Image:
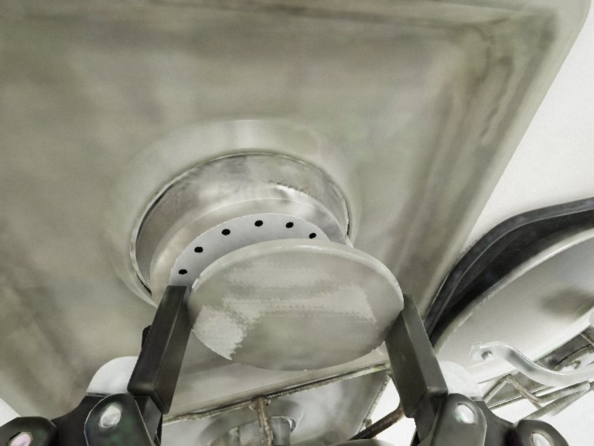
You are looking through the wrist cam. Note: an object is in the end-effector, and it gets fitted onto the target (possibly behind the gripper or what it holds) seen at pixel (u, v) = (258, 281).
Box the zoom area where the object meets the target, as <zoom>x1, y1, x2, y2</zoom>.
<zoom>120, 100, 450, 430</zoom>
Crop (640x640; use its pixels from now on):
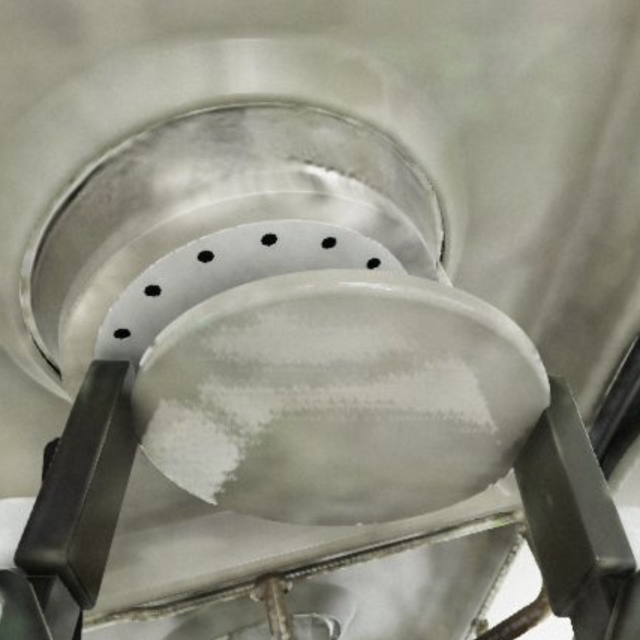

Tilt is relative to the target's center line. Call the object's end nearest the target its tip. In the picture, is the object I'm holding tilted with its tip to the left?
No

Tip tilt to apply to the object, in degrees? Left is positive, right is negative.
+15°

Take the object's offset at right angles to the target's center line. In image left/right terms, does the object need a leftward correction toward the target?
Yes

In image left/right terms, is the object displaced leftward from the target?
No

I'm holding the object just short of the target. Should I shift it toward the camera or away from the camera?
I should shift it toward the camera.

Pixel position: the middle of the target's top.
(268, 352)

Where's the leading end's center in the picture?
(341, 413)

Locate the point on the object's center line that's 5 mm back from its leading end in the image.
(341, 435)

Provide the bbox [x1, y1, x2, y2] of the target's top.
[95, 223, 417, 451]

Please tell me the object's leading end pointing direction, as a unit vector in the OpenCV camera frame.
[-0.02, -0.65, 0.76]

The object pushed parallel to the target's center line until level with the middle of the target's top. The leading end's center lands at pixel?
(322, 359)

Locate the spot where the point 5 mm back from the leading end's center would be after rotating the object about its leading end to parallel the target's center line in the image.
(348, 434)

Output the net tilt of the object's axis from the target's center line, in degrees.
15 deg
